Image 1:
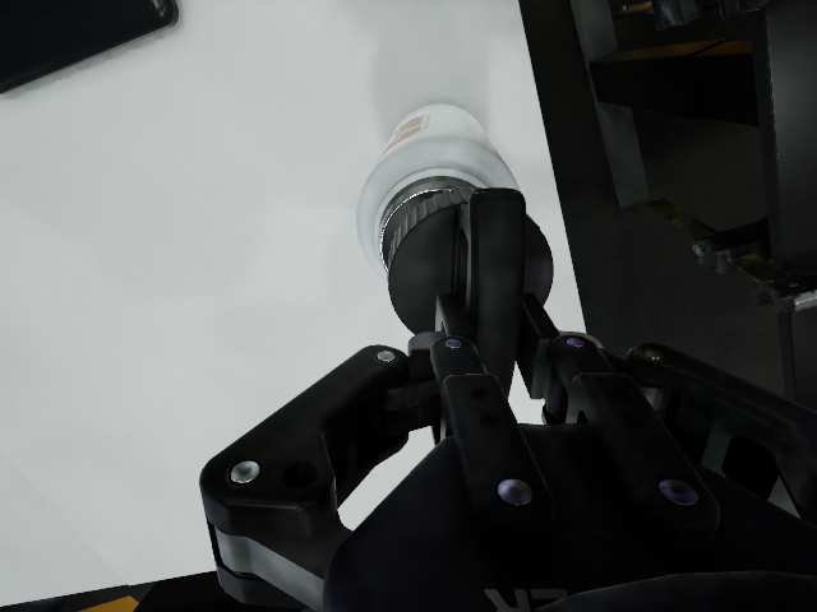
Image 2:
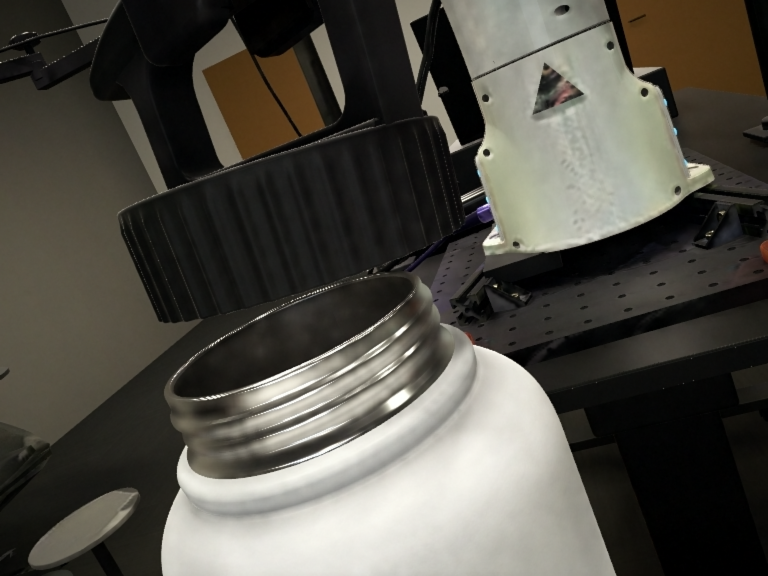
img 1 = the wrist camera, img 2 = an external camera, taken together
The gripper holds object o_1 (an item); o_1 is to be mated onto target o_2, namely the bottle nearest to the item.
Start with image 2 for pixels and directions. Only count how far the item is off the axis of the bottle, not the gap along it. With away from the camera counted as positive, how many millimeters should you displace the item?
-5.3 mm
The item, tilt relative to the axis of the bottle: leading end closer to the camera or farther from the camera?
closer
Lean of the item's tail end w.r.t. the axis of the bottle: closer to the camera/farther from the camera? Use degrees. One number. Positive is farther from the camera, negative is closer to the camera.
2
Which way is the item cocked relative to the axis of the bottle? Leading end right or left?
left
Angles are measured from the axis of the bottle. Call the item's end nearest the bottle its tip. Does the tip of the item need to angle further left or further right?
Further right
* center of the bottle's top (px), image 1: (439, 248)
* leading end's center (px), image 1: (463, 261)
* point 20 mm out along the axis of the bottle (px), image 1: (439, 264)
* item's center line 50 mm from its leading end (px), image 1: (483, 317)
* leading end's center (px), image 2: (314, 265)
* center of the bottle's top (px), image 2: (292, 327)
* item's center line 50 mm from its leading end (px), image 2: (237, 33)
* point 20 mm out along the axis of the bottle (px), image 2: (252, 240)
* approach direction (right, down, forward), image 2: [0.37, 0.90, 0.23]
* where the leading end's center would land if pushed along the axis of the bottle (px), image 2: (331, 303)
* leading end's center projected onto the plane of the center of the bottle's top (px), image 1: (462, 253)
